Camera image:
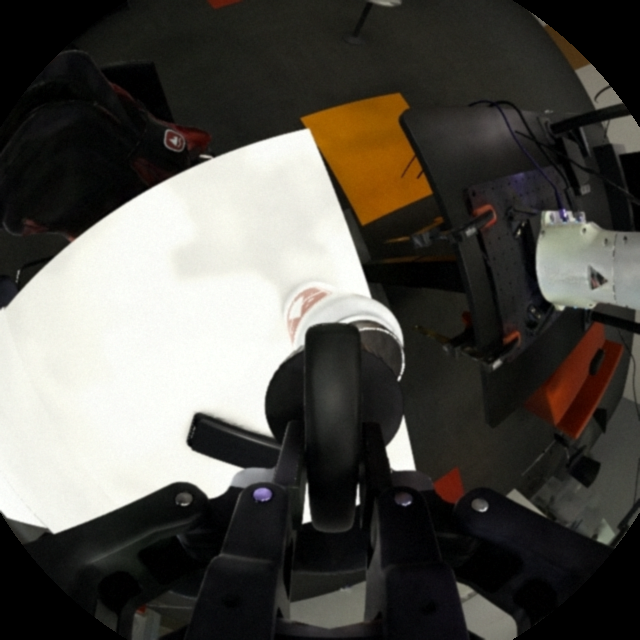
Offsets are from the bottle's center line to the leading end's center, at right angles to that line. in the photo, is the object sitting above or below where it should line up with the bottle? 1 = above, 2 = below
2
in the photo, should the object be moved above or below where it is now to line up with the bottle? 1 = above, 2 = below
1
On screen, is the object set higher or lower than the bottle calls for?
lower
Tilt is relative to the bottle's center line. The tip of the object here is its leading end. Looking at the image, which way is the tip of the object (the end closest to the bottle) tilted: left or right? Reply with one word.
right
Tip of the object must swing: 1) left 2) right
1
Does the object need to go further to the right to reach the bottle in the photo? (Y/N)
Y
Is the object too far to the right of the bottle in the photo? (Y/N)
N
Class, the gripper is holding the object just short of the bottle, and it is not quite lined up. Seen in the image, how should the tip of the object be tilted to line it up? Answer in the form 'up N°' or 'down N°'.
up 5°
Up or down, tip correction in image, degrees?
Up 5°
